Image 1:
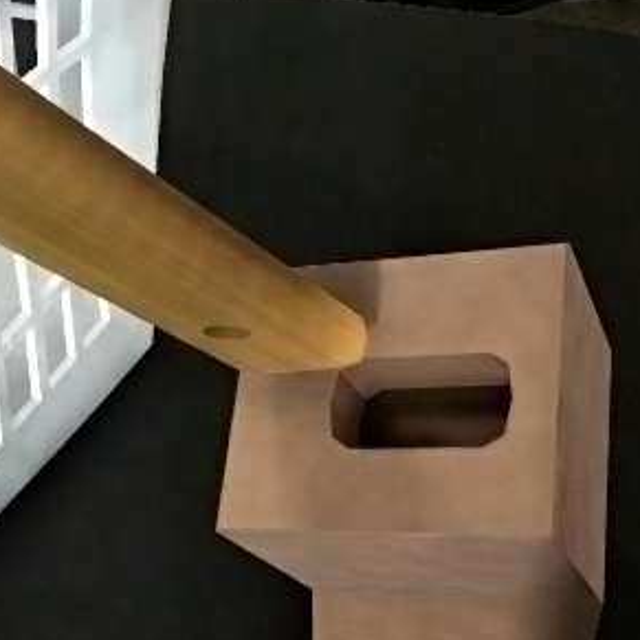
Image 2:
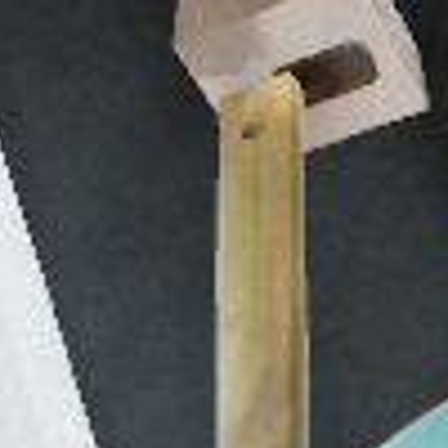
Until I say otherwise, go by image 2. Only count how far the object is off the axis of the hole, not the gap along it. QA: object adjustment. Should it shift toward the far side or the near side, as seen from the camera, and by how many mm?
Near side, 0.9 mm
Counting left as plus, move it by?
-14.7 mm
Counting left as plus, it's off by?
14.7 mm
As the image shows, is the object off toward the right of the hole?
No
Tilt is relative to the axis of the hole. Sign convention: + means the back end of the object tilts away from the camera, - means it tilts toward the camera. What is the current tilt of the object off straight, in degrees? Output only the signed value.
+8
